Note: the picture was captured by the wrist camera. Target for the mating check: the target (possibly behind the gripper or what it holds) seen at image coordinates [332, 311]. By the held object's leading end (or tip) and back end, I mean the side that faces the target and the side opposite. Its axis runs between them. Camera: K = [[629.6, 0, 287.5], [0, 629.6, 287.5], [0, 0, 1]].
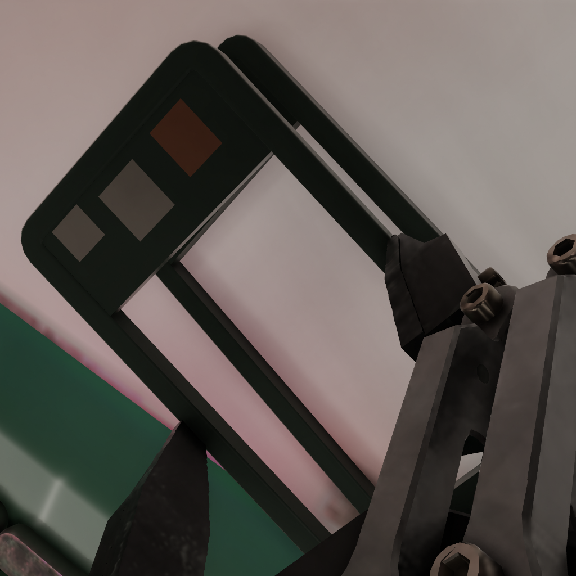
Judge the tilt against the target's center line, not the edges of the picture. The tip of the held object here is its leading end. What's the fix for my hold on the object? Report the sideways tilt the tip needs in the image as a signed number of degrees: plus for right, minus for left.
10°
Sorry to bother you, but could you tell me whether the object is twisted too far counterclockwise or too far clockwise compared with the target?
Clockwise
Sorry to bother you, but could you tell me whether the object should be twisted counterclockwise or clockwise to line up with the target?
Counterclockwise
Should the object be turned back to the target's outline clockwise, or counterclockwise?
counterclockwise
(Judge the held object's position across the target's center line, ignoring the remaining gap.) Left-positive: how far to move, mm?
2.7 mm
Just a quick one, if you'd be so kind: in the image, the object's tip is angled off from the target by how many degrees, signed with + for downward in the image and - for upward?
-3°
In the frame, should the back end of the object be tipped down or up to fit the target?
up
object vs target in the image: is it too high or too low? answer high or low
low
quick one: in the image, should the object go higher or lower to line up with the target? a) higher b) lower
a
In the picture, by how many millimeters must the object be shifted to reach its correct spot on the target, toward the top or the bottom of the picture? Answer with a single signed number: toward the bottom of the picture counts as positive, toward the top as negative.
-10.6 mm
